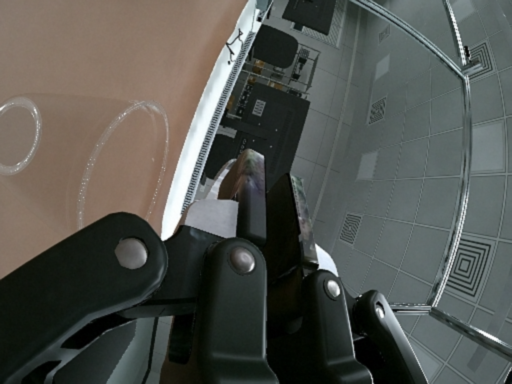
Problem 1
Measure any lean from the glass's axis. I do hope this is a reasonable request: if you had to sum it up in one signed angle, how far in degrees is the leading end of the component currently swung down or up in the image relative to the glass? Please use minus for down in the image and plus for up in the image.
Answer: +2°
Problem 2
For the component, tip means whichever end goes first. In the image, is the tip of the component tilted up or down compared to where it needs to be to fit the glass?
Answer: up
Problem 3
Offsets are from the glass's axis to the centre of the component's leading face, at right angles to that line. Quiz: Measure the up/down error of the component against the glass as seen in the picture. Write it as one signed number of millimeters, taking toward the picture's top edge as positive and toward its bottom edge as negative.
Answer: -20.0 mm
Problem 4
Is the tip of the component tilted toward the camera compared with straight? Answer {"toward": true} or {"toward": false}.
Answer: {"toward": true}
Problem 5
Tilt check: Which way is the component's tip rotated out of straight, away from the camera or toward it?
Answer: The tip is rotated 14° toward the camera.
